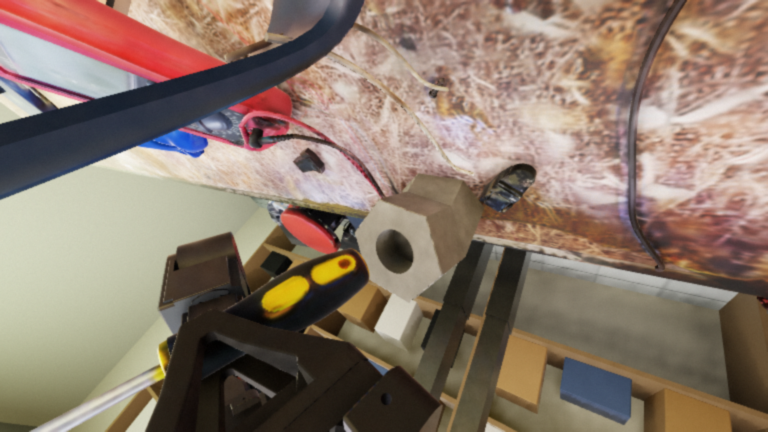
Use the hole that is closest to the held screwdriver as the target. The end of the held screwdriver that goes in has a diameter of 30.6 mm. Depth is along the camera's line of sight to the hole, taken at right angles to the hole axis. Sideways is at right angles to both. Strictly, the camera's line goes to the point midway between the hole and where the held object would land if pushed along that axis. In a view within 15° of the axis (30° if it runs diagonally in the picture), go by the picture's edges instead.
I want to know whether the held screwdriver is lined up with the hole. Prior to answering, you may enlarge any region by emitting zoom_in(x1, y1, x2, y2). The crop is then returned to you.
zoom_in(160, 102, 490, 432)
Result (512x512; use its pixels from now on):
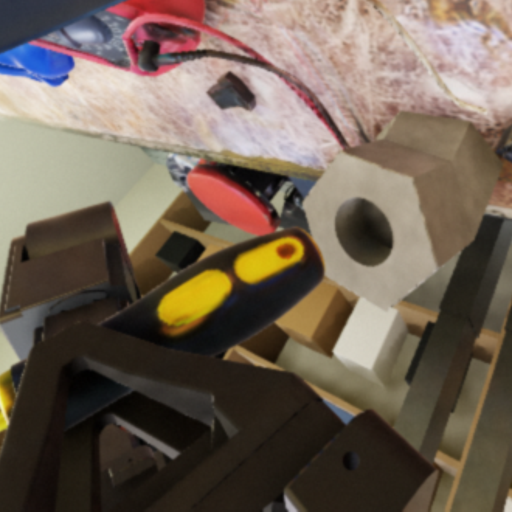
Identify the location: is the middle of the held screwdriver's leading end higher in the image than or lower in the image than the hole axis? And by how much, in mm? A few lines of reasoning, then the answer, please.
Leading end at (312, 252), hole at (362, 232)
Gap along the axis ≈ 35.0 mm
Pushed straight in, it lands at (364, 225)
Its miss has a component of 5.1 px toward the top of the picture
Scale that way ≈ 2.21 px/mm
Offset = 5.1 / 2.21 = 2.3 mm
Answer: 2.3 mm higher
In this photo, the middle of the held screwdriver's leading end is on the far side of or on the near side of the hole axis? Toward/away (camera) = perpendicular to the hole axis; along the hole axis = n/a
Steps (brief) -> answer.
Leading end at (312, 252), hole at (362, 232)
Gap along the axis ≈ 35.0 mm
Pushed straight in, it lands at (364, 225)
Its miss has a component of 4.5 px to the near side
Scale that way ≈ 1.64 px/mm
Offset = 4.5 / 1.64 = 2.7 mm
Answer: Near side
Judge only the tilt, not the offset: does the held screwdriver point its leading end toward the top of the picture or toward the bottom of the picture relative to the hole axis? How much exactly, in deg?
1° up
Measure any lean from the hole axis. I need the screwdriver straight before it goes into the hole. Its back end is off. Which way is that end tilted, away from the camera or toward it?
Away from the camera.
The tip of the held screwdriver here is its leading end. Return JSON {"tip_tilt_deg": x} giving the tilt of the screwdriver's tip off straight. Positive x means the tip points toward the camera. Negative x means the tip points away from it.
{"tip_tilt_deg": 17}
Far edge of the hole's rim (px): (339, 243)
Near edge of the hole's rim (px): (388, 219)
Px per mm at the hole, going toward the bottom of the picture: 2.2
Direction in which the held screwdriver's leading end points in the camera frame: [0.77, -0.34, 0.54]
